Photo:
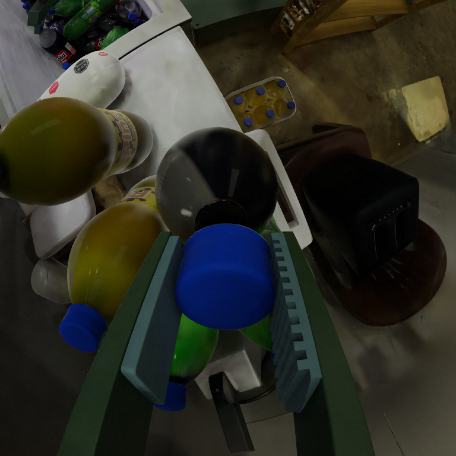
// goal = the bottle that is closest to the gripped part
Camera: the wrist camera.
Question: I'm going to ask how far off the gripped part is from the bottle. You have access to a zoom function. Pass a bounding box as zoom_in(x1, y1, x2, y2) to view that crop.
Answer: zoom_in(160, 130, 330, 300)
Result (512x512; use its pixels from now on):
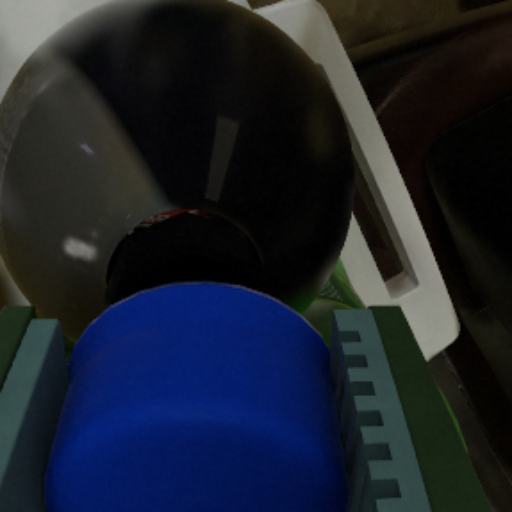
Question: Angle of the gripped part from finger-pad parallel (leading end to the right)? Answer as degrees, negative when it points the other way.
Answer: 0
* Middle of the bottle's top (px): (191, 328)
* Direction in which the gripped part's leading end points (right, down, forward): [0.03, -0.52, 0.85]
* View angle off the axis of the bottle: 26°
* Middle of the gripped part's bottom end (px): (202, 401)
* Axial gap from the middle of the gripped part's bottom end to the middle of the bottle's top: 19 mm
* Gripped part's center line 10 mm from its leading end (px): (198, 463)
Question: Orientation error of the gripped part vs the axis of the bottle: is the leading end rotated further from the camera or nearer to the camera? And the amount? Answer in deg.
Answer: Nearer, 8°
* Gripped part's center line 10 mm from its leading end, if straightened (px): (209, 452)
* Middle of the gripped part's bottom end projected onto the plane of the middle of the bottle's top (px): (191, 328)
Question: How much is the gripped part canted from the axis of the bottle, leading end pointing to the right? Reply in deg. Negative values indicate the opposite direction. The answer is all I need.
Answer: 7
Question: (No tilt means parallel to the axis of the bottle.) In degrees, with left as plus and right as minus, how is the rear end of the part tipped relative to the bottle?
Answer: +7°
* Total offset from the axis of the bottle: 0 mm
